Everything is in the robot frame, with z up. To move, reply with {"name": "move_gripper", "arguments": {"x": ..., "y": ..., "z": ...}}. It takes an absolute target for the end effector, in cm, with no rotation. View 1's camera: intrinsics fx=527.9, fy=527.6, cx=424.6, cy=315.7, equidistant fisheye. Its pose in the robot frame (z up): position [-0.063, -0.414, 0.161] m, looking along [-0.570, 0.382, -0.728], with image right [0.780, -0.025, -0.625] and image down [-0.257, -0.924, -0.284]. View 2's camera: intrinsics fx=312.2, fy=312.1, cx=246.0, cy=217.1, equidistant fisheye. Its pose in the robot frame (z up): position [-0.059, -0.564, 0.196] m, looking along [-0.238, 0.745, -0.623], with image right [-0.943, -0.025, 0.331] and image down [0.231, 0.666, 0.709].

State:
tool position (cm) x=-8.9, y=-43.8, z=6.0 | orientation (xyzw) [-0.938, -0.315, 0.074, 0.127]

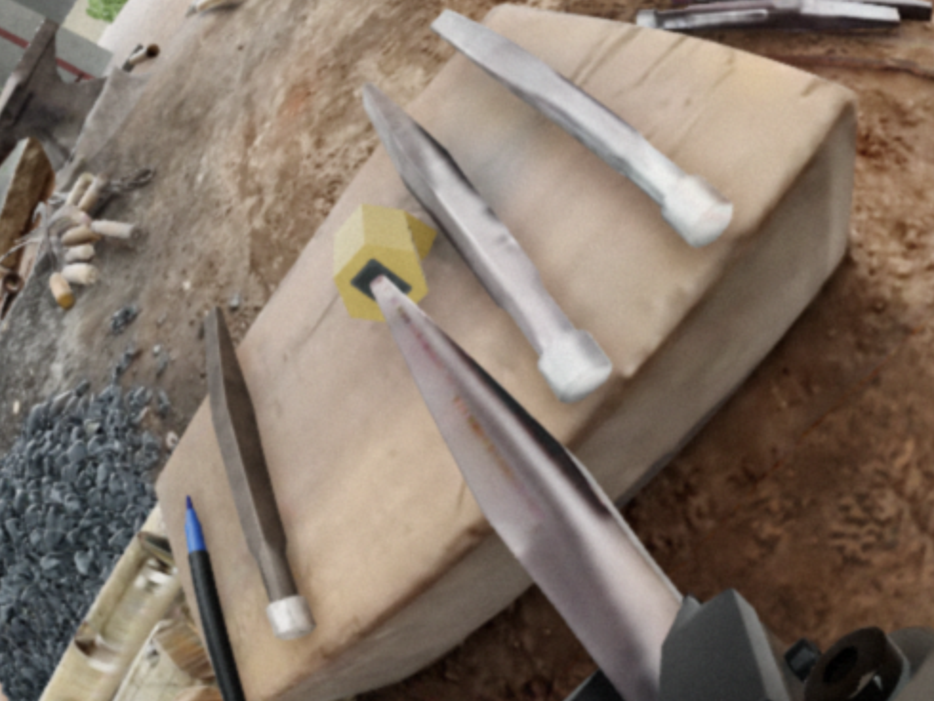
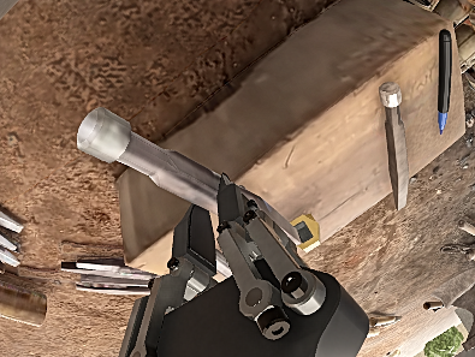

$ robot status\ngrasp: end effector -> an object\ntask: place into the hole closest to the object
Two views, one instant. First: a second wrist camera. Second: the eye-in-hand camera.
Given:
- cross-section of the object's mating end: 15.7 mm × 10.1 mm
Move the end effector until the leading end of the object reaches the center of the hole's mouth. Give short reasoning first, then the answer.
Now at x=-8.9, y=-43.8, z=6.0
Move by x=-1.4, y=1.1, z=-1.2
x: -8.9 - 1.4 = -10.3
y: -43.8 + 1.1 = -42.7
z: 6.0 - 1.2 = 4.8
=> {"name": "move_gripper", "arguments": {"x": -10.3, "y": -42.7, "z": 4.8}}

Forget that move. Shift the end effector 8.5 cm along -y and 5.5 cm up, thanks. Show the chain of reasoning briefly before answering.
Now at x=-8.9, y=-43.8, z=6.0
Move by x=0.0, y=-8.5, z=5.5
x: -8.9 + 0.0 = -8.9
y: -43.8 - 8.5 = -52.3
z: 6.0 + 5.5 = 11.5
=> {"name": "move_gripper", "arguments": {"x": -8.9, "y": -52.3, "z": 11.5}}
